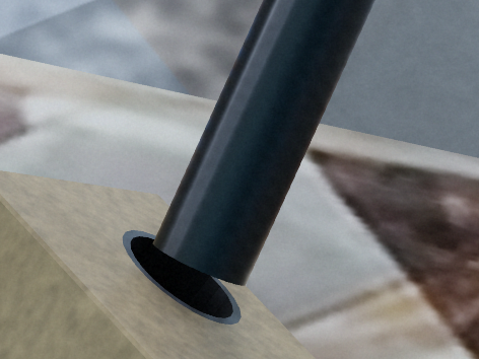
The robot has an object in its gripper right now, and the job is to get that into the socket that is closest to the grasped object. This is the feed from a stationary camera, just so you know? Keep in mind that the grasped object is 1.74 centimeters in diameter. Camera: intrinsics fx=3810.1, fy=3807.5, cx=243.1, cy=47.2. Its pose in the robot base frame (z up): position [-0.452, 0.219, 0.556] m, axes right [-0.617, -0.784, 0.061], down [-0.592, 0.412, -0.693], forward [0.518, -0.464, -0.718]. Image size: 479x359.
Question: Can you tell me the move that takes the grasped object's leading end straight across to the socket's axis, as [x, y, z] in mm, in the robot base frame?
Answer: [3.1, -2.5, -2.0]

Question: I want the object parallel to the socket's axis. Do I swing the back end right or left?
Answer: Right

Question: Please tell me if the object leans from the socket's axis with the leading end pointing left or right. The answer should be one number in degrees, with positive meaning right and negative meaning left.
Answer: 12

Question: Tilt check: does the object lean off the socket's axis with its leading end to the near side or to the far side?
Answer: Near side

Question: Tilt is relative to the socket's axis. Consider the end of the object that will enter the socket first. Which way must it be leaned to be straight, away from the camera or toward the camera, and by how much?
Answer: Away from the camera, 10°

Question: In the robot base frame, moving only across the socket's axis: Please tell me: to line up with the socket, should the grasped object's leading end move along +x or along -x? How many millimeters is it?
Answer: 3 mm +x

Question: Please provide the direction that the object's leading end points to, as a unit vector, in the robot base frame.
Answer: [-0.25, 0.66, -0.70]

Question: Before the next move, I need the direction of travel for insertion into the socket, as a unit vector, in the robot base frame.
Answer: [0.03, 0.65, -0.76]

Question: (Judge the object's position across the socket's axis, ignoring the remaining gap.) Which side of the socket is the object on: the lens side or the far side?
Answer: the lens side

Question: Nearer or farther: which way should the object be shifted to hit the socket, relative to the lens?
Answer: Farther

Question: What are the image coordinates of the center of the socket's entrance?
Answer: [181, 277]

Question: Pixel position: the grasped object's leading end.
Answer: [199, 263]

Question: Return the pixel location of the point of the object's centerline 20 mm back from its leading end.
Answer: [247, 158]

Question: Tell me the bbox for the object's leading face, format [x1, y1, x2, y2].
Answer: [152, 242, 246, 285]

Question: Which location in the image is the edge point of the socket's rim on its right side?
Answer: [232, 314]

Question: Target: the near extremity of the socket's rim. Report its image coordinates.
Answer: [169, 292]

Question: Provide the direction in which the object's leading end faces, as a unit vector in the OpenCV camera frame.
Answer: [-0.41, 0.91, 0.07]

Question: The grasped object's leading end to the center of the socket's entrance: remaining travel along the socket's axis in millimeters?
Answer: 5 mm

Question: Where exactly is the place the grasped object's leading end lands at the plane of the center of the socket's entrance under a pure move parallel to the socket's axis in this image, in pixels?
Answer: [182, 286]

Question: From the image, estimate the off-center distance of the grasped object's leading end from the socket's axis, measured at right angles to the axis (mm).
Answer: 4
